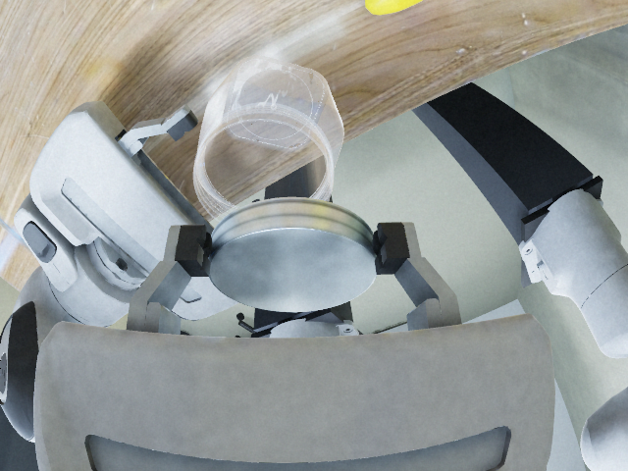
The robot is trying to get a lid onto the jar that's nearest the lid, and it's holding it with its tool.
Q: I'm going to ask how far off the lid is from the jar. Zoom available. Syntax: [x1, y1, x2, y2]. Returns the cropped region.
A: [160, 50, 460, 350]
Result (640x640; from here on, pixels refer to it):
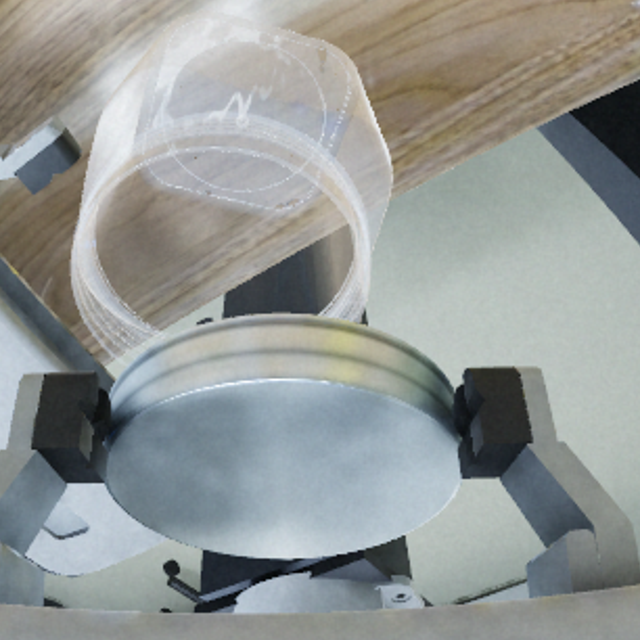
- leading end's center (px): [282, 435]
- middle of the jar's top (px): [218, 287]
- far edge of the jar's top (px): [218, 398]
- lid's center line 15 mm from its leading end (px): [282, 491]
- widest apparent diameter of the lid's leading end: 353 px
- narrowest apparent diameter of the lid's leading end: 202 px
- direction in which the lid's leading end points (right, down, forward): [-0.04, -0.80, 0.60]
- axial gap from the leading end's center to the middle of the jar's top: 0.030 m
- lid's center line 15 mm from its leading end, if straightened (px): [283, 485]
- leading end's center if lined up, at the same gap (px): [208, 366]
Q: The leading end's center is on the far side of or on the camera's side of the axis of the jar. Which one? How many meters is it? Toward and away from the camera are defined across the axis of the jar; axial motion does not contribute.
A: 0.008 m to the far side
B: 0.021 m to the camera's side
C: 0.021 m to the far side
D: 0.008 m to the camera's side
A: C
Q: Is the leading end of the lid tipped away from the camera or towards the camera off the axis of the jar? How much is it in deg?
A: towards, 9.6 deg
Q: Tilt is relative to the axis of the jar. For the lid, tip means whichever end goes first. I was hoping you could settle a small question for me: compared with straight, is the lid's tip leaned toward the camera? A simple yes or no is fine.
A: Yes
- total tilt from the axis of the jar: 9.6 deg
